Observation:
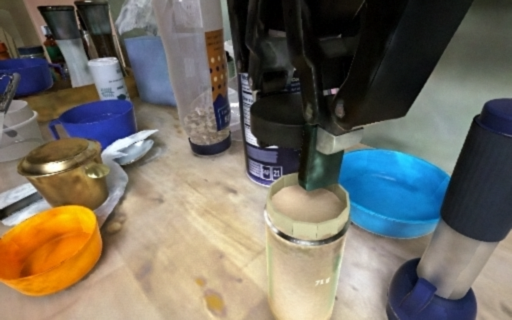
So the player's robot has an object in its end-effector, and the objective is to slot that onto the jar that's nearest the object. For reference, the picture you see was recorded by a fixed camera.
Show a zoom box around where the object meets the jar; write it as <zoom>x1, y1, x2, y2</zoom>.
<zoom>190, 20, 420, 250</zoom>
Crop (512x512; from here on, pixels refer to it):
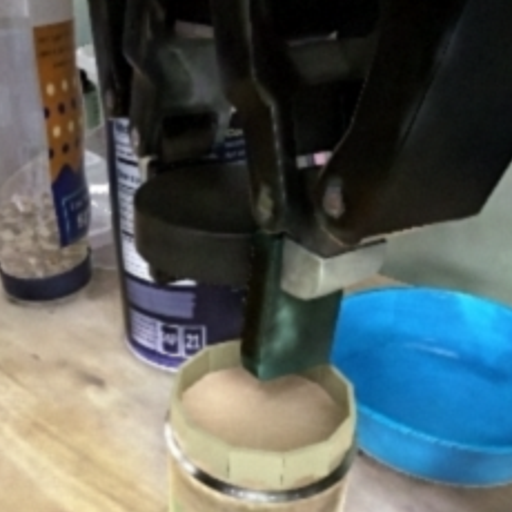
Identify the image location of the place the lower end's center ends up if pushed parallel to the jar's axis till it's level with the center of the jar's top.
[226, 326]
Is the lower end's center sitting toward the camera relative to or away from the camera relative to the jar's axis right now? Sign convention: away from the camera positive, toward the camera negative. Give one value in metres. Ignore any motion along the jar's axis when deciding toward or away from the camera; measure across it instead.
0.027
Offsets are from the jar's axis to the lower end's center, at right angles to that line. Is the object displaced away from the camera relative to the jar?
Yes
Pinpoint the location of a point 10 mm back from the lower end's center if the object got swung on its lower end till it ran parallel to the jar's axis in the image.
[232, 204]
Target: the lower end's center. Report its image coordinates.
[230, 241]
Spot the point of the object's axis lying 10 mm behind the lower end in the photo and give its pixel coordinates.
[232, 204]
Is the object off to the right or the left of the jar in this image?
The left
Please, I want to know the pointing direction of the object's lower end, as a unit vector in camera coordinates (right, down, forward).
[0.03, 0.85, 0.53]
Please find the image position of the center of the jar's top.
[261, 390]
